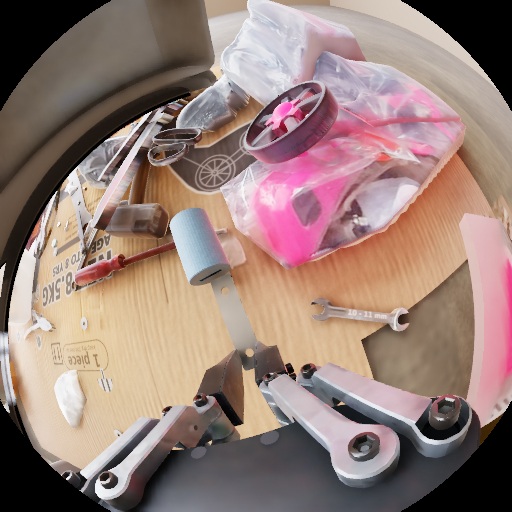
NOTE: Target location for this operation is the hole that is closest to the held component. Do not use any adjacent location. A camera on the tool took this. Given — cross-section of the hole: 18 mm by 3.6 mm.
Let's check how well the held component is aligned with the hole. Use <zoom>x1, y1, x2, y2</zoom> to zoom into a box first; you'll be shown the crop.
<zoom>160, 240, 270, 350</zoom>
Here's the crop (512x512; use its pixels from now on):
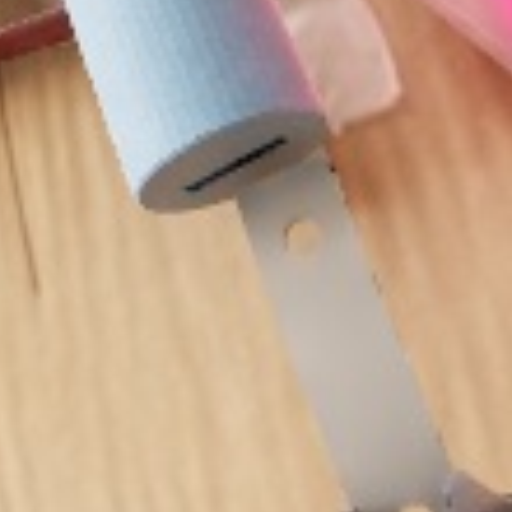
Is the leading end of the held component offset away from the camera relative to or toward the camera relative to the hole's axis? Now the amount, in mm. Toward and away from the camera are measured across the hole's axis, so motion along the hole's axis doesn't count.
Can't tell exactly from this view: probably between 4.0 mm toward and 6.0 mm away. I'd look again from closer, or from another side.
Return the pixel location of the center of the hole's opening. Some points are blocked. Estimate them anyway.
(235, 165)
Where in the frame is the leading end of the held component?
(279, 173)
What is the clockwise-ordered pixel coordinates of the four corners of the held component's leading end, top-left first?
(232, 192), (323, 152), (326, 154), (236, 195)
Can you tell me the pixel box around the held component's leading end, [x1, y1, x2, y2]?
[232, 152, 326, 195]
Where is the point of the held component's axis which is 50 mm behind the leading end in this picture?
(399, 480)
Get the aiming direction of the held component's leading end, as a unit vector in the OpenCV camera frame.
[-0.38, -0.85, 0.36]
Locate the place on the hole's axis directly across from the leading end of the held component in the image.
(243, 185)
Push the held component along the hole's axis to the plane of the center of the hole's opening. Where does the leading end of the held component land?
(270, 154)
